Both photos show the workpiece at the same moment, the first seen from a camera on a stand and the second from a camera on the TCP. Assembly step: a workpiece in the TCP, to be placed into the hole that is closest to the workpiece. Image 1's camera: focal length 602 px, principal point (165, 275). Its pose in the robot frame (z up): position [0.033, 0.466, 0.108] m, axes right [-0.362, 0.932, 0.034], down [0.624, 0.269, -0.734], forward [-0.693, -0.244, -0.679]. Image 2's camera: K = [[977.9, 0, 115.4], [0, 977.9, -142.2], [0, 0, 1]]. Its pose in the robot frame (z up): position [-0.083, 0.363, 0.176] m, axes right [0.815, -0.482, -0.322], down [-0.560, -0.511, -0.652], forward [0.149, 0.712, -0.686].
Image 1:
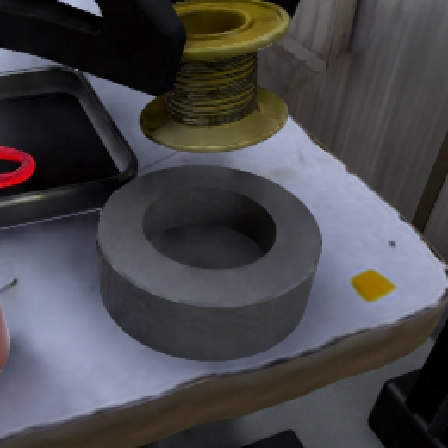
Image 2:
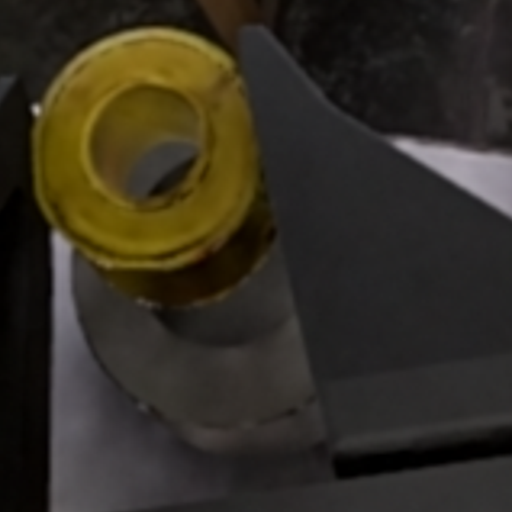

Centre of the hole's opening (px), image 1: (209, 225)
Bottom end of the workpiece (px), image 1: (212, 118)
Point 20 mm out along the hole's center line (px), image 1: (216, 153)
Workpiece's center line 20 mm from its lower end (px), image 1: (207, 22)
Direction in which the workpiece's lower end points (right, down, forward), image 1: [0.10, 0.76, 0.64]
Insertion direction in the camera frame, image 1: [-0.03, 0.73, 0.68]
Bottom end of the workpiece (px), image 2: (175, 190)
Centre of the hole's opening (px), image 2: (222, 242)
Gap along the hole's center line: 27.1 mm
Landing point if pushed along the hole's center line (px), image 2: (221, 259)
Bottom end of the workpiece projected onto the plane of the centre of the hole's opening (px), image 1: (202, 218)
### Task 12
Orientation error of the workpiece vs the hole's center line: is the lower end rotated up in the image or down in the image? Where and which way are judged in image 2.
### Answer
Up
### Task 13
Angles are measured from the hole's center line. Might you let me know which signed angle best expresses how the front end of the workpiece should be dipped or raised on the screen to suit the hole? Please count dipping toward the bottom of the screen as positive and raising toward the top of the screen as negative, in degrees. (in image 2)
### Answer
+7°
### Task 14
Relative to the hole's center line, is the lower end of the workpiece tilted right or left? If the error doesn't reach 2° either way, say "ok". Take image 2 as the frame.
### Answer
Left
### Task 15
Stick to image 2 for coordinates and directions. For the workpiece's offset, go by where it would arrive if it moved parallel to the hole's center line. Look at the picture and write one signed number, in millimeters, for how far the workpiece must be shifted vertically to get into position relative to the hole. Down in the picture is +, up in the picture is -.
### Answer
-2.8 mm
